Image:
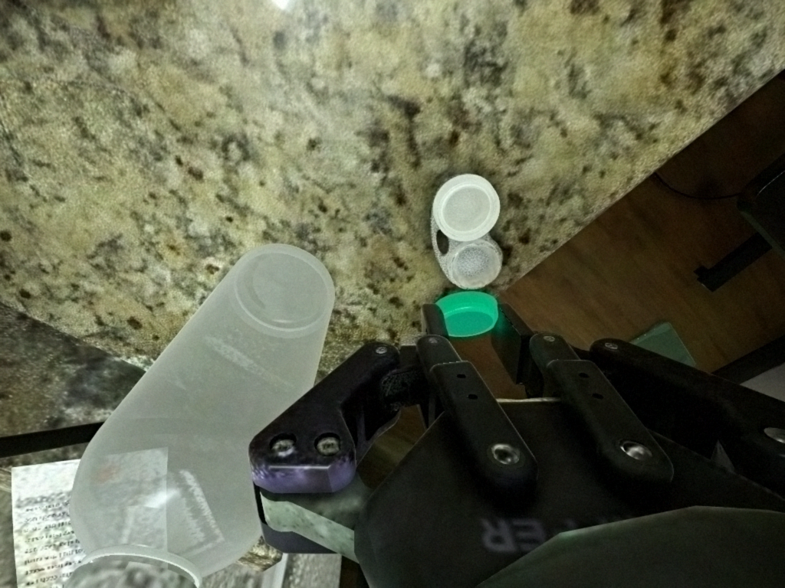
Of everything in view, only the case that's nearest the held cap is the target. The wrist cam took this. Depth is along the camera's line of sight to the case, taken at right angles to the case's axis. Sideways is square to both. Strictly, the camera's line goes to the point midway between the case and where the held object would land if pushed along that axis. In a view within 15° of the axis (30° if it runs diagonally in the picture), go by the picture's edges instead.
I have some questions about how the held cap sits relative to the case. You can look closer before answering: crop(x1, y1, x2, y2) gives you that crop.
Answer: crop(360, 190, 530, 360)
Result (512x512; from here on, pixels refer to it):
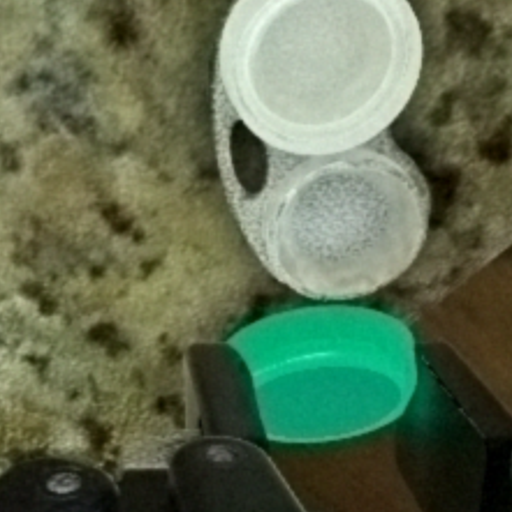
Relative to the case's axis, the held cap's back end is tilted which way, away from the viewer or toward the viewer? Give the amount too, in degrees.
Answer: 24° away
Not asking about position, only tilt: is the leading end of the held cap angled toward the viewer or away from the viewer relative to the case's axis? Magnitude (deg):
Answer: 24° toward
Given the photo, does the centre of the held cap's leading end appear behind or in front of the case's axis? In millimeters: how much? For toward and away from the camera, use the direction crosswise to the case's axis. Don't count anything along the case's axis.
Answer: 4.2 mm behind
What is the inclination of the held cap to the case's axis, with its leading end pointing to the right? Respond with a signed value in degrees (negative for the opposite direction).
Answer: 11
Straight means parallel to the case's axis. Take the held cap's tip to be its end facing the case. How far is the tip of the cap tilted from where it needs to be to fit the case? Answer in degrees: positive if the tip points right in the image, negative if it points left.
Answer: +11°
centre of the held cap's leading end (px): (313, 356)
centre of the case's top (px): (347, 233)
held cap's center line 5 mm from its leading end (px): (317, 384)
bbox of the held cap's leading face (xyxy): [215, 304, 413, 400]
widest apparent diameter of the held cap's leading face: 200 px
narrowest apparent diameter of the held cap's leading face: 94 px
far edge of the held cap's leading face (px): (340, 396)
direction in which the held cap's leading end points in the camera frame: [-0.02, -0.85, 0.53]
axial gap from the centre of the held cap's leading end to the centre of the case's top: 24.3 mm
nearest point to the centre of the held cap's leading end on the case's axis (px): (381, 307)
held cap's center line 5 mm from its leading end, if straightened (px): (319, 374)
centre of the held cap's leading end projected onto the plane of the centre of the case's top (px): (287, 279)
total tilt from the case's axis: 26°
